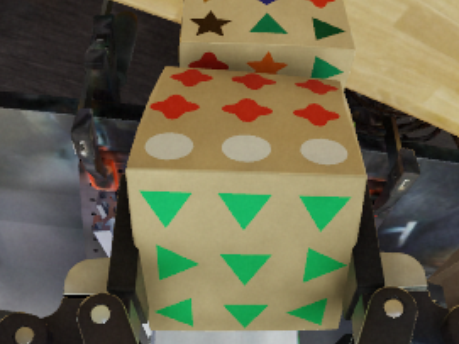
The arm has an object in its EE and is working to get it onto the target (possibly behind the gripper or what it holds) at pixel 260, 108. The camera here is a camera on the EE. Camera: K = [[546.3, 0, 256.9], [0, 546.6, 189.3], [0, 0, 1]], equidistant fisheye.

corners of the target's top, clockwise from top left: [178, 42], [357, 51], [324, 160], [180, 156]
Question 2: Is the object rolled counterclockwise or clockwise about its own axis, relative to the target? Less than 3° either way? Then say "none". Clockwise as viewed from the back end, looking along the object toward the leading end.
none
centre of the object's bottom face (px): [243, 147]
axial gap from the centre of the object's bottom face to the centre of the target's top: 14.8 mm
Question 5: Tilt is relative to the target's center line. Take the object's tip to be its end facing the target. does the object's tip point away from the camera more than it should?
yes
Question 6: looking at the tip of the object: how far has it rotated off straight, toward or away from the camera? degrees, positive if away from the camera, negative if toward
+19°
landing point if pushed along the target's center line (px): [242, 115]
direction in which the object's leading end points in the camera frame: [-0.04, -0.59, 0.81]
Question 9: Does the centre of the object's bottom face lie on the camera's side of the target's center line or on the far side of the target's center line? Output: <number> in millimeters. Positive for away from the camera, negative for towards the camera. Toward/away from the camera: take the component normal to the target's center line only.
3.3
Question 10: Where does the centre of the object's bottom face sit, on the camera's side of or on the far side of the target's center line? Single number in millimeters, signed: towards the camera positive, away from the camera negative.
-3.3
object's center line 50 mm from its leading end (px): [247, 247]
